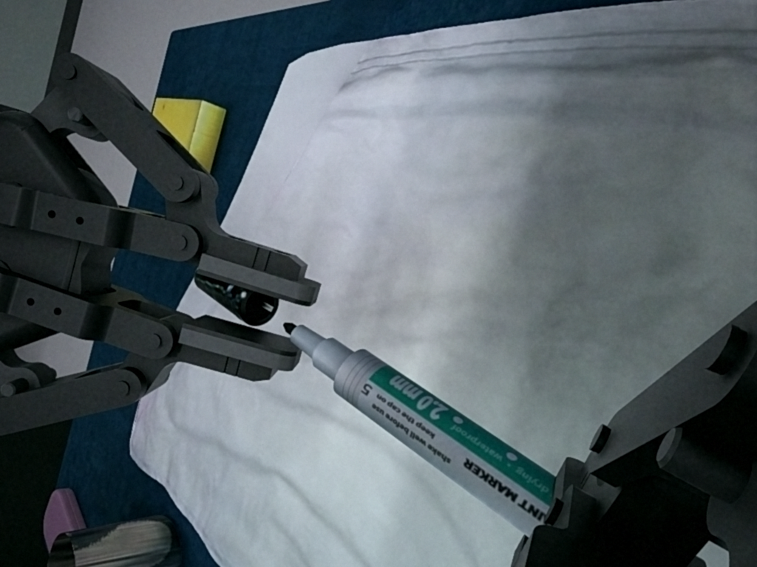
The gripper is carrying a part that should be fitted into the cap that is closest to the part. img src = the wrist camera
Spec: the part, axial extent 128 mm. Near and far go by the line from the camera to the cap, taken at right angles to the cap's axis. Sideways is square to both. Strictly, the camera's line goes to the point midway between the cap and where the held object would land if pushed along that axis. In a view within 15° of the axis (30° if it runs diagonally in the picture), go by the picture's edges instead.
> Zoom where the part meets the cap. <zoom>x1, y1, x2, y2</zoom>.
<zoom>210, 270, 340, 400</zoom>
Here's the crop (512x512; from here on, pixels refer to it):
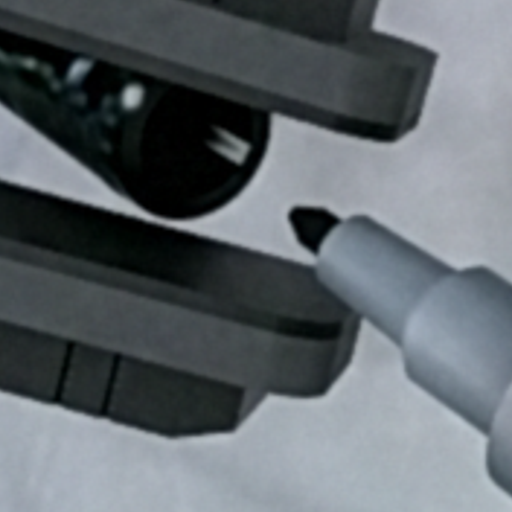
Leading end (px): [293, 212]
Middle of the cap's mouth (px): [197, 137]
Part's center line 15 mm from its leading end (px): [414, 298]
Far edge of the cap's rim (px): [242, 162]
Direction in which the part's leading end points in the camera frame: [-0.75, -0.44, 0.50]
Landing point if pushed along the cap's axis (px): [187, 153]
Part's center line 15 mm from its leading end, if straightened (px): [393, 268]
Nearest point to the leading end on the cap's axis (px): [304, 196]
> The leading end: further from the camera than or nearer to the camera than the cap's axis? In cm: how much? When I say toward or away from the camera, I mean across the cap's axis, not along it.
0.0 cm
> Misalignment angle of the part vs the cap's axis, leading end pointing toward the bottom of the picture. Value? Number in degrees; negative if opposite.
-5
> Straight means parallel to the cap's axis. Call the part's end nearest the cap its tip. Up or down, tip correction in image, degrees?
Down 5°
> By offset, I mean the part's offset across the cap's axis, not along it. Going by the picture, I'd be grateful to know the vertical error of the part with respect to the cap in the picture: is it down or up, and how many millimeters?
Down, 2 mm
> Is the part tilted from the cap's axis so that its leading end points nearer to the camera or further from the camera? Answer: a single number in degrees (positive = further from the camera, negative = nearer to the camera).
-16
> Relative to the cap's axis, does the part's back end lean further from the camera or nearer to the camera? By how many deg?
Further, 16°
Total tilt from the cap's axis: 17°
